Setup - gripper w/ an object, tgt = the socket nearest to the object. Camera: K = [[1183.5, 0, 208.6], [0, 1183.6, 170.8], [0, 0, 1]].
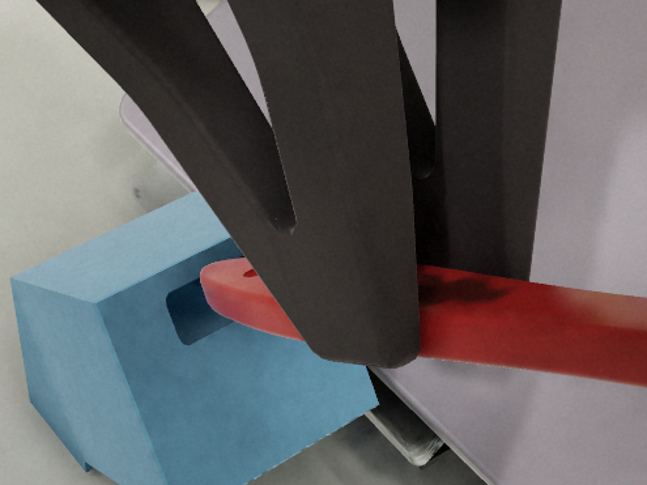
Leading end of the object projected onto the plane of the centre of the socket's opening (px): [204, 280]
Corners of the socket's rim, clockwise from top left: [162, 295], [257, 247], [276, 299], [182, 348]
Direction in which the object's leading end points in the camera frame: [-0.45, 0.02, 0.89]
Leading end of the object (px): [211, 281]
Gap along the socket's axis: 2.3 mm
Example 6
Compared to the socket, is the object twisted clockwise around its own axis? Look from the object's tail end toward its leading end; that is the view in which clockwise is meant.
Yes
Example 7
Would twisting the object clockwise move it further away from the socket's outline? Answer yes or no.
Yes
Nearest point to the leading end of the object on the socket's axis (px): [228, 299]
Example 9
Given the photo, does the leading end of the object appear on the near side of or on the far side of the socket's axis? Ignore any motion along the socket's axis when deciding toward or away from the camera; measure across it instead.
Near side
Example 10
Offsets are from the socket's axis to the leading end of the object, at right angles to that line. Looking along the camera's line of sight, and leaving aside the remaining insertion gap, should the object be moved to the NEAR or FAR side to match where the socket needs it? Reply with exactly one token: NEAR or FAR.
FAR
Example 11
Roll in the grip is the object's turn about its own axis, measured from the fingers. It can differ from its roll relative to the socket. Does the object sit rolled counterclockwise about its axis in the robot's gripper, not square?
Yes
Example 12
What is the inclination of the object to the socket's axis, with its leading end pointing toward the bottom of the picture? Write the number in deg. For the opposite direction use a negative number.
1.8
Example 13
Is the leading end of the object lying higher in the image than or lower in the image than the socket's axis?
Higher
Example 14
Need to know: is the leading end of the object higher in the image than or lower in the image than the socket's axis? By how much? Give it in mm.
Higher, 1.8 mm
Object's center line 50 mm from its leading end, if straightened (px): [445, 330]
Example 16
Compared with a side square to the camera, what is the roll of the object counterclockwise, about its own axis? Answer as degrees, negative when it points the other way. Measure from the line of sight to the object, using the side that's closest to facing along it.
30.1
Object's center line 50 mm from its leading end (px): [451, 314]
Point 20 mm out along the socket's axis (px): [295, 314]
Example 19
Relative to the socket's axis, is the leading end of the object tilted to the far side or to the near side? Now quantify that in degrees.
Near side, 0.5°
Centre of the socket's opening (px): [221, 297]
